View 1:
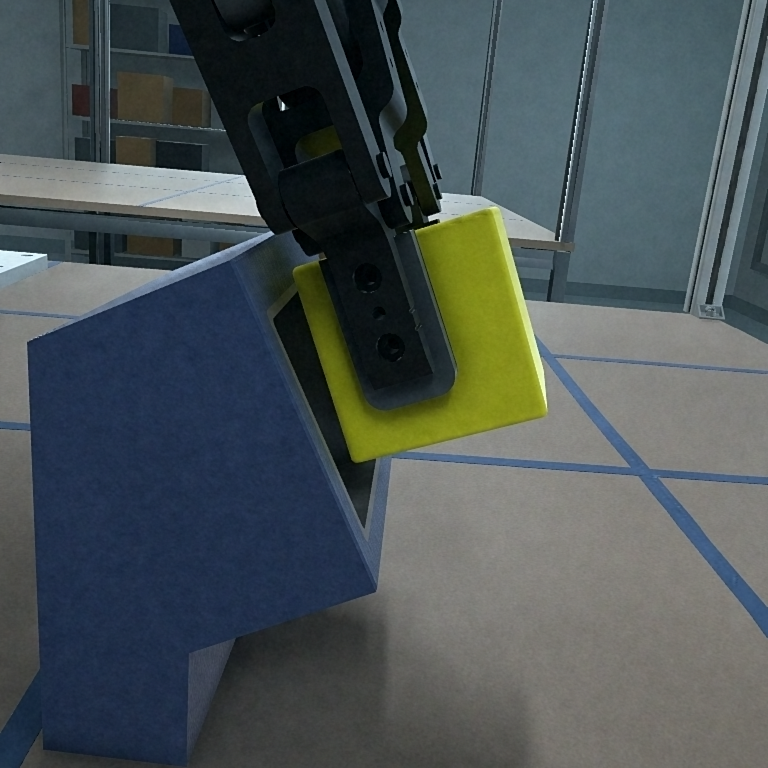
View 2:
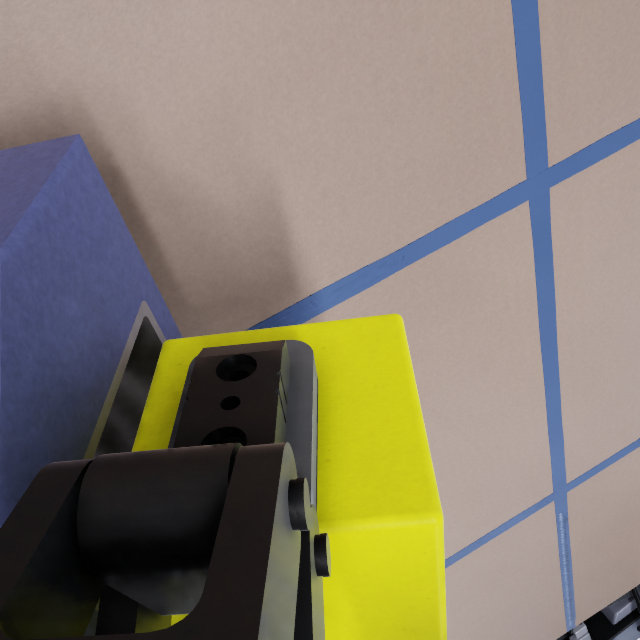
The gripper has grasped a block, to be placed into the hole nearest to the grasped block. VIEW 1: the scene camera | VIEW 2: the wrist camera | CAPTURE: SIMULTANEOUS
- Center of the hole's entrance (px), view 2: (165, 494)
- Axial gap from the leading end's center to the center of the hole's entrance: 6.1 mm
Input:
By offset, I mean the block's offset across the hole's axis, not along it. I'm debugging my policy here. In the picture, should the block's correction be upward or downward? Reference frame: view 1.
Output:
Downward
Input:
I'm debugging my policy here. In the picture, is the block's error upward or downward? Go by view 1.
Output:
Upward
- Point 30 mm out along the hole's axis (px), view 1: (438, 356)
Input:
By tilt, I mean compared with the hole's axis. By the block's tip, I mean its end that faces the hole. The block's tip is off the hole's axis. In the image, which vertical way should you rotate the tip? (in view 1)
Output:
Down
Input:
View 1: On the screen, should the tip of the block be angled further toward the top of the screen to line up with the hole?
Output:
No
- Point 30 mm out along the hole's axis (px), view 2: (301, 480)
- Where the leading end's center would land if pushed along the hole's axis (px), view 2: (144, 516)
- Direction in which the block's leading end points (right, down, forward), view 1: [-0.94, 0.25, 0.22]
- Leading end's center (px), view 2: (172, 513)
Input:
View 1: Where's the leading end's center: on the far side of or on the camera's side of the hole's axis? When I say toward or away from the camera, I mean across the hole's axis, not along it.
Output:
Far side
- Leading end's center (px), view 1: (343, 351)
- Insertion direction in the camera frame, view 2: [-0.97, 0.14, 0.18]
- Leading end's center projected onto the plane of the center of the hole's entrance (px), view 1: (322, 359)
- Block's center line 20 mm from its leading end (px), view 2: (273, 503)
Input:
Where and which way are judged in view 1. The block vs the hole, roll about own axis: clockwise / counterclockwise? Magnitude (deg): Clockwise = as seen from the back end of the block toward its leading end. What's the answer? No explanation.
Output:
6° clockwise
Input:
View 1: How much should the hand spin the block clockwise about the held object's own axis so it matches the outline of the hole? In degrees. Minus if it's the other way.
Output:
-6
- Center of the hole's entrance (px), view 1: (332, 395)
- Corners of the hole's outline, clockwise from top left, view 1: (306, 281), (377, 450), (364, 531), (272, 319)
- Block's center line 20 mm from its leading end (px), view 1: (413, 331)
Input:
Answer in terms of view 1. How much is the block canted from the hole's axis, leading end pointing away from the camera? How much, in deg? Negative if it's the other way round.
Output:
5
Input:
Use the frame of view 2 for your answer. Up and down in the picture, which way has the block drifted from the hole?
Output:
Down
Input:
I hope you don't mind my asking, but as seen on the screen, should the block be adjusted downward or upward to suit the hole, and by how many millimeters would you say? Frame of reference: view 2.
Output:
Upward, 4.0 mm
